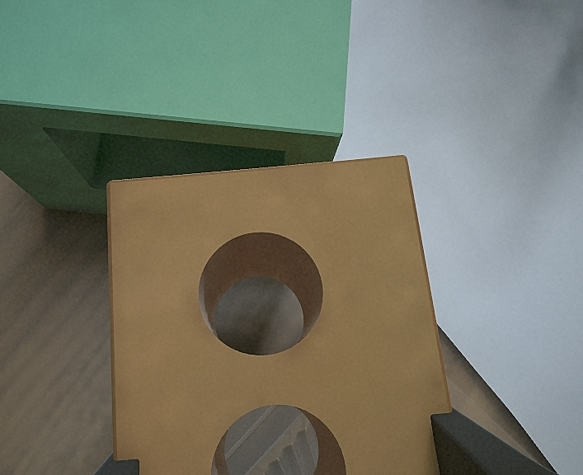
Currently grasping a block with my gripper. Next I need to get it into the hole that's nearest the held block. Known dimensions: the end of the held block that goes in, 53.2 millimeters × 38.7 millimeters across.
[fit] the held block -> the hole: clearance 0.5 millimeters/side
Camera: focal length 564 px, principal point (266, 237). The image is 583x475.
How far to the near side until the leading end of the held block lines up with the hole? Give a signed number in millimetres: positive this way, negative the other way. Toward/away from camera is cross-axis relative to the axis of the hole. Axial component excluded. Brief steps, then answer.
Leading end at (257, 201), hole at (176, 172)
Gap along the axis ≈ 12.9 mm
Pushed straight in, it lands at (263, 144)
Its miss has a component of 39.5 px to the near side
Scale that way ≈ 1.62 px/mm
Offset = 39.5 / 1.62 = 24.4 mm
Final answer: -24.4
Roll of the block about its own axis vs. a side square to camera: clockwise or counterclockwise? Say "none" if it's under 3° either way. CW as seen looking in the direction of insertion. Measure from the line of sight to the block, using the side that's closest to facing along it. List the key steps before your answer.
Across its leading end, its midline runs from (128, 212) to (383, 190)
Square to the camera, that would run from (130, 214) to (384, 188)
So it's rolled about 2° clockwise
Final answer: none
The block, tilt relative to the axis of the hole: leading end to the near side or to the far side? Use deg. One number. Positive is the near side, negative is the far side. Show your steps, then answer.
If it were straight, the block would be seen about 72° from end-on
It's seen about 71° from end-on
Its back end leans 72 - 71 = 1° to the near side, so its leading end points to the far side
Final answer: -1
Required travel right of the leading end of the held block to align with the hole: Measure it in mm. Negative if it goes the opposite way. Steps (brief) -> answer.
Leading end at (257, 201), hole at (176, 172)
Gap along the axis ≈ 12.9 mm
Pushed straight in, it lands at (263, 144)
Its miss has a component of 82.1 px right
Scale that way ≈ 4.32 px/mm
Offset = 82.1 / 4.32 = 19.0 mm
Final answer: -19.0
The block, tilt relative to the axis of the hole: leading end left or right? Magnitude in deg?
left, 11°
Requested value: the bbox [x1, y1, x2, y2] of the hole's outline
[41, 126, 288, 206]
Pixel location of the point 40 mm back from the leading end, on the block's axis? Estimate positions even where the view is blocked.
(278, 400)
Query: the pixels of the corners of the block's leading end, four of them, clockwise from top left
(104, 178), (407, 152), (366, 217), (146, 237)
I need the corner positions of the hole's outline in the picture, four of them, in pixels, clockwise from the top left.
(41, 126), (288, 151), (279, 206), (91, 188)
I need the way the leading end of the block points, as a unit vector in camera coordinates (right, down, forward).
[-0.10, -0.96, 0.26]
